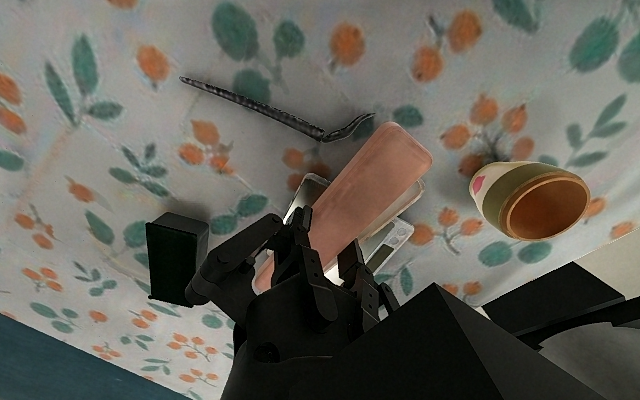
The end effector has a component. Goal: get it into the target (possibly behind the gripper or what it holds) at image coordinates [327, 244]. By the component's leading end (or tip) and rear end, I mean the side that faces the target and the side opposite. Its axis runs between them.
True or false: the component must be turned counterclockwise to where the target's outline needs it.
False

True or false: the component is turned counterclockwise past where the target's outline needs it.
True

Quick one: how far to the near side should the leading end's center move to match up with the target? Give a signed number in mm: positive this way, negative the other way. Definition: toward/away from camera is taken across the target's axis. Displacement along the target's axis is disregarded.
-26

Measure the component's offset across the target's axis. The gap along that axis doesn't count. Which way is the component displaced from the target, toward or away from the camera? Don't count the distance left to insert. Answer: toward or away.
toward

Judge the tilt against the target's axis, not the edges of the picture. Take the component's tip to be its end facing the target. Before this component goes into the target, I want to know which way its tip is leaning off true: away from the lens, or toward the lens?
Toward the lens

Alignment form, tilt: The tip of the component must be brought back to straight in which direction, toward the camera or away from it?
The tip must be brought back 2° away from the camera.

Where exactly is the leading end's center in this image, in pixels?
(327, 224)

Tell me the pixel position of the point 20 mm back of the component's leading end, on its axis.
(326, 238)

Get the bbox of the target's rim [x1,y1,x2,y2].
[253, 154, 426, 304]

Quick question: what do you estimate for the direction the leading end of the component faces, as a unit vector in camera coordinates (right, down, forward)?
[0.06, -0.47, 0.88]

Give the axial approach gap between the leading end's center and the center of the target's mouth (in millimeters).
4 mm

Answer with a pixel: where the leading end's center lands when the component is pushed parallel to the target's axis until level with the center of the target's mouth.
(327, 222)

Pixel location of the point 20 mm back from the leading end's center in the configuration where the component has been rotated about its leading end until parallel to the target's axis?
(326, 237)
